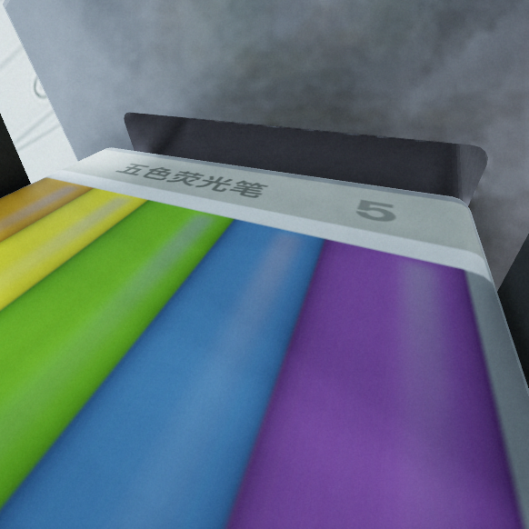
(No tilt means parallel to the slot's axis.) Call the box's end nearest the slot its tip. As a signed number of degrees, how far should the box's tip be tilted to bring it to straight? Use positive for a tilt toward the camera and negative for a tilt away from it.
+16°
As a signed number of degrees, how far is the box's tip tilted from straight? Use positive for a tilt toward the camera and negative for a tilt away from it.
-16°
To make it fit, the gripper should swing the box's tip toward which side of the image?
Left
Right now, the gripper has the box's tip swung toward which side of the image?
Right
